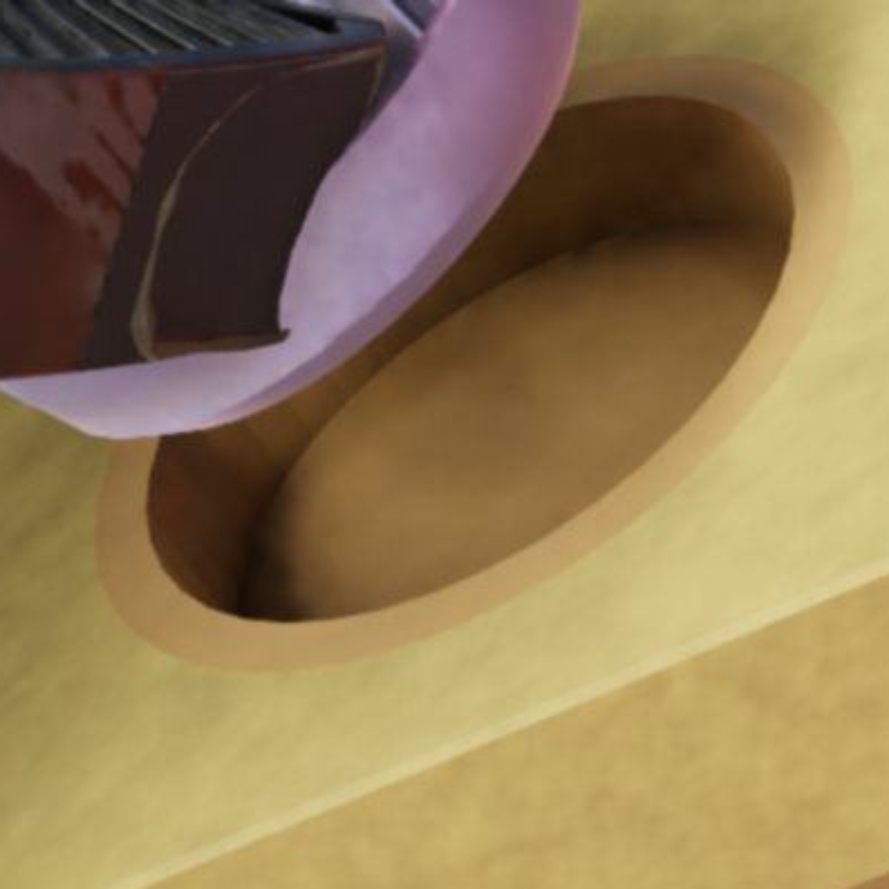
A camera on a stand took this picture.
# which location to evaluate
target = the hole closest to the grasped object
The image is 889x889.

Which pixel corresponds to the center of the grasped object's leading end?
[335, 182]
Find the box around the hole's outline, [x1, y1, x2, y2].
[145, 95, 791, 621]
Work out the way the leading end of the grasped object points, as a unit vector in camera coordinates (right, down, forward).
[0.66, 0.60, 0.46]
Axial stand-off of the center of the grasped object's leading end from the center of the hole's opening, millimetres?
20.3 mm
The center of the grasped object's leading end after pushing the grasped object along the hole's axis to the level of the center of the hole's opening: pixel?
[452, 349]
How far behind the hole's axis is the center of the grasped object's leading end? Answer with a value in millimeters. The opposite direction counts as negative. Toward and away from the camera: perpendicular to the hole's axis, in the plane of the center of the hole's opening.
+0.5
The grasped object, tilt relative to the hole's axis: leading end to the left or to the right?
right
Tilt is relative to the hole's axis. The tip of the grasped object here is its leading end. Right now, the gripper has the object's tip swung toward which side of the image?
Right
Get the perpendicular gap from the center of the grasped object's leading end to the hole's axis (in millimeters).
0.8 mm
